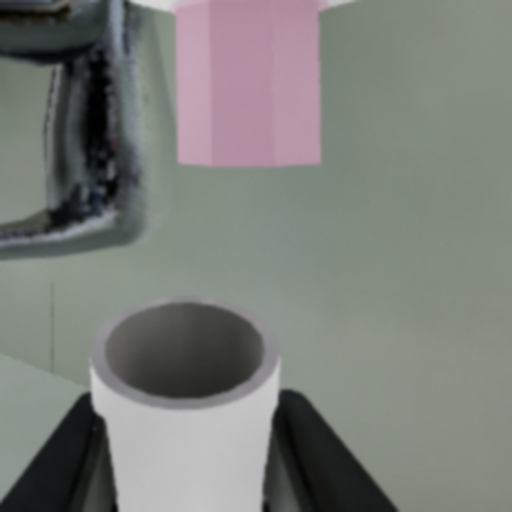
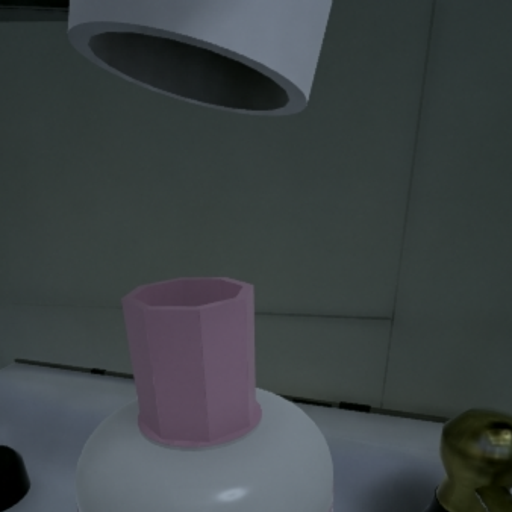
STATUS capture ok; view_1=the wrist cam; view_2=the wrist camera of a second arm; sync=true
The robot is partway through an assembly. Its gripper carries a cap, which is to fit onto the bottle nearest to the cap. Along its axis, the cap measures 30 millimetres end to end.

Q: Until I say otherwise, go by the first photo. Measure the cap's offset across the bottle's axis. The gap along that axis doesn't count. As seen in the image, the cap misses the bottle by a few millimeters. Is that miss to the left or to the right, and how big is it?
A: To the left, 8.7 mm
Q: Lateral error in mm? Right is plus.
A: -8.7 mm
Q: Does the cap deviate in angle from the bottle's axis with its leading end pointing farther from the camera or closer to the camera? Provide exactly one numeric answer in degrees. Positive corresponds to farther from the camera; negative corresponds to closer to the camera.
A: -17
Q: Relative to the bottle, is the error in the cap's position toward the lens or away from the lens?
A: Toward the lens
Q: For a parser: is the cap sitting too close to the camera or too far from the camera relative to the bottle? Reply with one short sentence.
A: It is too close to the camera.
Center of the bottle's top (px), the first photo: (251, 161)
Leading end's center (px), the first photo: (184, 345)
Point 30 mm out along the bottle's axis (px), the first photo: (255, 401)
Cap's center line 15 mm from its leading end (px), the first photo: (185, 445)
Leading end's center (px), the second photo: (191, 77)
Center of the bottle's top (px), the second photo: (187, 291)
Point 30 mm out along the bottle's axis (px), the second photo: (160, 6)
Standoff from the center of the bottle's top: 0.0229 m
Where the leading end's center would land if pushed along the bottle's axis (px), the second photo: (208, 306)
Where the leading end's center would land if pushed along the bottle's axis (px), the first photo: (181, 163)
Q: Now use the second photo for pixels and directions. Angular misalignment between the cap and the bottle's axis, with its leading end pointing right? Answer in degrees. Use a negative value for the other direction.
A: -16
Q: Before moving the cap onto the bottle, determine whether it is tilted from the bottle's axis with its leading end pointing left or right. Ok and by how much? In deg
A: 16° left
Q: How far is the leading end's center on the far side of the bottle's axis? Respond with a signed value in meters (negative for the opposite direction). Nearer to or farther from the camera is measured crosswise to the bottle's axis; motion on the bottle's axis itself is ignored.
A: -0.0084
